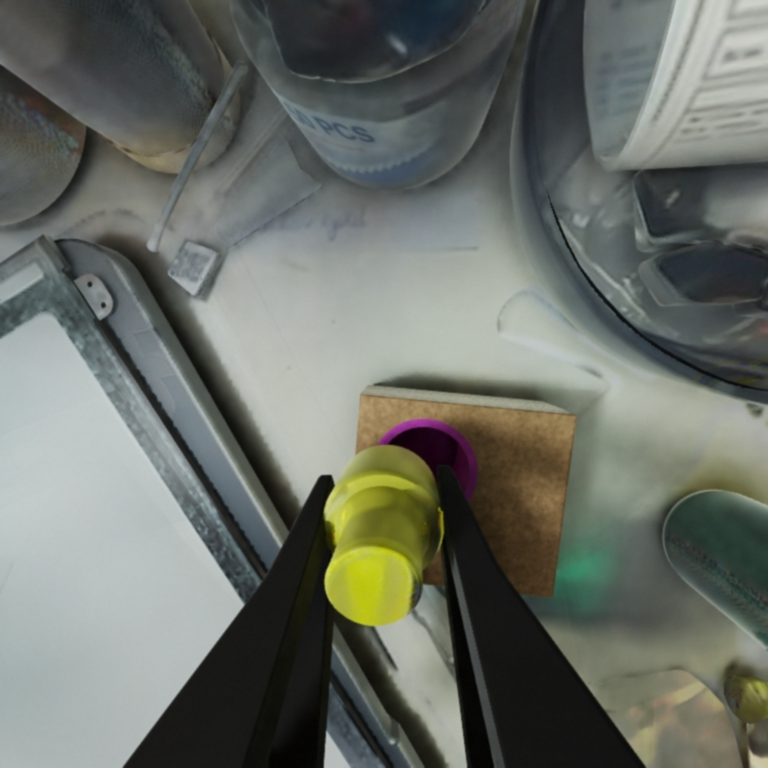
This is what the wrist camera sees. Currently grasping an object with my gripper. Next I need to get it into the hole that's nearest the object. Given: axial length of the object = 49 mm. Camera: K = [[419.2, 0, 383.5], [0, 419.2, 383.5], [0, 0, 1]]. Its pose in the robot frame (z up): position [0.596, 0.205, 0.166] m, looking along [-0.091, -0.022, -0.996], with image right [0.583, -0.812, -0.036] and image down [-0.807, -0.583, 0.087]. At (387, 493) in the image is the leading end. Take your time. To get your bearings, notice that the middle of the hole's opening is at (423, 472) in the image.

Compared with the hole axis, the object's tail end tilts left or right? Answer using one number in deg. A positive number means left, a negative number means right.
1

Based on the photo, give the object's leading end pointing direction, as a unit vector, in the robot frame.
[0.01, -0.03, -1.00]

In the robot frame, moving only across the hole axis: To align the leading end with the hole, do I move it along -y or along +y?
-y

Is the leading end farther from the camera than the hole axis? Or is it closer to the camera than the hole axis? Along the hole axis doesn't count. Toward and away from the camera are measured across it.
Farther

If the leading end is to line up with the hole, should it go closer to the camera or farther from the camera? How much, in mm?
Closer, 1.0 mm

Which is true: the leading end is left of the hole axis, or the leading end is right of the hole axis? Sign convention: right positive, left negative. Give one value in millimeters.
-11.3

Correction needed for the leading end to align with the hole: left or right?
Right

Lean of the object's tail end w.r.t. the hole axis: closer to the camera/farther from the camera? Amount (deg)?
Closer, 1°

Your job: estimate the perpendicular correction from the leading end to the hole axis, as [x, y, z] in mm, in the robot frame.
[7.9, -8.1, 0.0]

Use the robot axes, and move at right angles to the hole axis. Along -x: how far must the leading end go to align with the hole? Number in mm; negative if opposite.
-7.9

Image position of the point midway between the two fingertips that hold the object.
(385, 481)

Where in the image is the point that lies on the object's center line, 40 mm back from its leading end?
(376, 563)

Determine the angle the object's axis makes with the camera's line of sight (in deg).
19°

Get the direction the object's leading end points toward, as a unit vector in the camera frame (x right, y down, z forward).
[0.06, -0.08, 0.99]

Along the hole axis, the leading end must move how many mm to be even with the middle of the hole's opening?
15.3 mm

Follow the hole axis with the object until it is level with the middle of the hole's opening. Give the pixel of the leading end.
(389, 477)
